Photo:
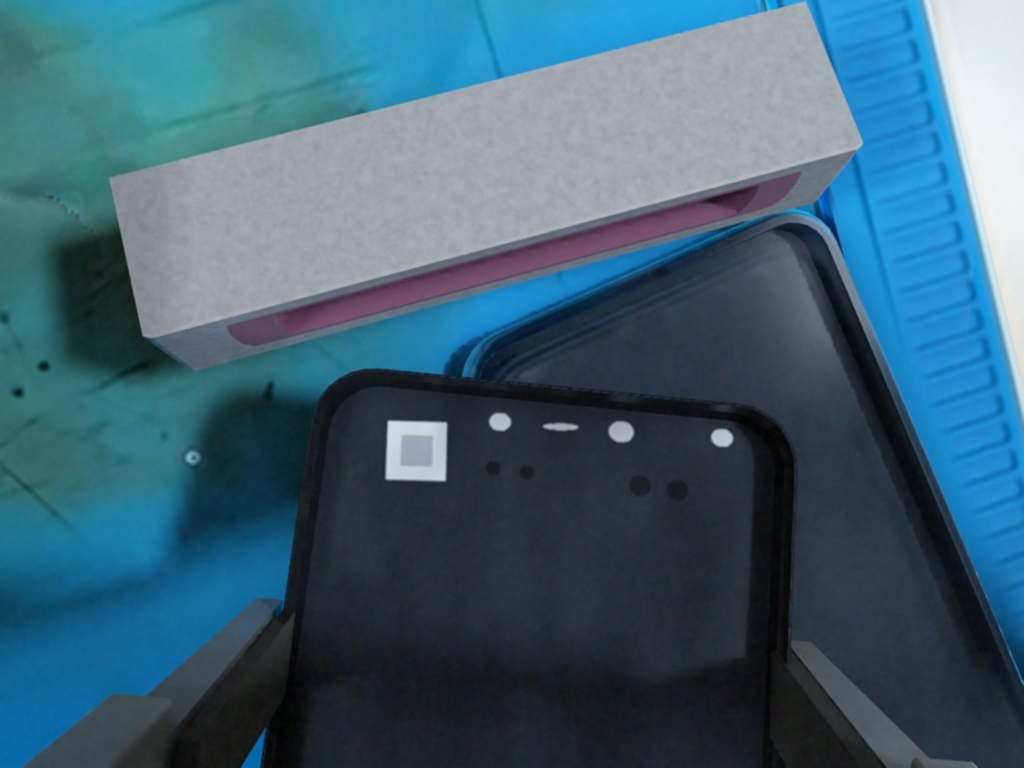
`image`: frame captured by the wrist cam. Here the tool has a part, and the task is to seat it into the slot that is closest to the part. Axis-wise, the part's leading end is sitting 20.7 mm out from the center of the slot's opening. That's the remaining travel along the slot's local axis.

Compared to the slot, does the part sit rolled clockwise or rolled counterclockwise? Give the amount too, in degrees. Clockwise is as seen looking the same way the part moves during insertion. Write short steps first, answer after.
Across its leading end, its midline runs from (352, 367) to (765, 408)
Matched to the slot, that would run from (351, 366) to (764, 408)
So it's rolled about 1° counterclockwise
Answer: 1° counterclockwise
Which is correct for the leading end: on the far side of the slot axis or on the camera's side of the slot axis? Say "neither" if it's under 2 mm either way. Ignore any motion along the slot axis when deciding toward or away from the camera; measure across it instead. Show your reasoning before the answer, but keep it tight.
Leading end at (557, 387), slot at (520, 261)
Gap along the axis ≈ 20.7 mm
Pushed straight in, it lands at (521, 269)
Its miss has a component of 7.5 px away from the camera
Scale that way ≈ 2.01 px/mm
Offset = 7.5 / 2.01 = 3.7 mm
Answer: Far side
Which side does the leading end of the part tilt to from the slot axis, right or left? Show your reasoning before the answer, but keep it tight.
Leading end at (557, 387)
50 mm back along its center line: (527, 716)
If it were straight, that would be at (656, 704)
The difference has a component of 126.4 px left
At about 6.74 px/mm, that's 126.4 / 6.74 = 18.8 mm
Its back end leans asin(18.8 / 50) = 22° that way, so its leading end points right
Answer: Right
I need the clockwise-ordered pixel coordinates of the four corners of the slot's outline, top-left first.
(270, 316), (762, 183), (743, 212), (286, 336)
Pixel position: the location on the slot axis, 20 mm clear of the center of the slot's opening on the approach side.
(556, 378)
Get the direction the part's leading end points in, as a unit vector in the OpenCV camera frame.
[0.10, -0.98, 0.20]
